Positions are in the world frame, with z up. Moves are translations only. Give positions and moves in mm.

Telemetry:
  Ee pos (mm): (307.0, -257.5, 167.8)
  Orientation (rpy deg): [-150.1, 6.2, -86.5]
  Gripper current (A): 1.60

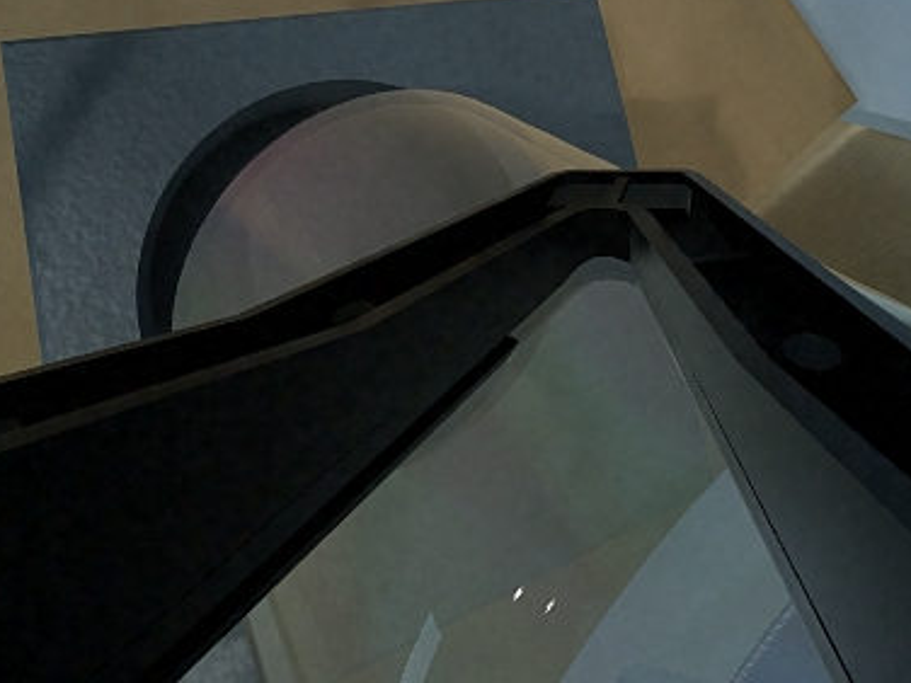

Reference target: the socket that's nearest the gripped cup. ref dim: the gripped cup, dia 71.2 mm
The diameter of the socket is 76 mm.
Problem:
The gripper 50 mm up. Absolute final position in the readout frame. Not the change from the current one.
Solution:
(307.0, -257.5, 217.8)
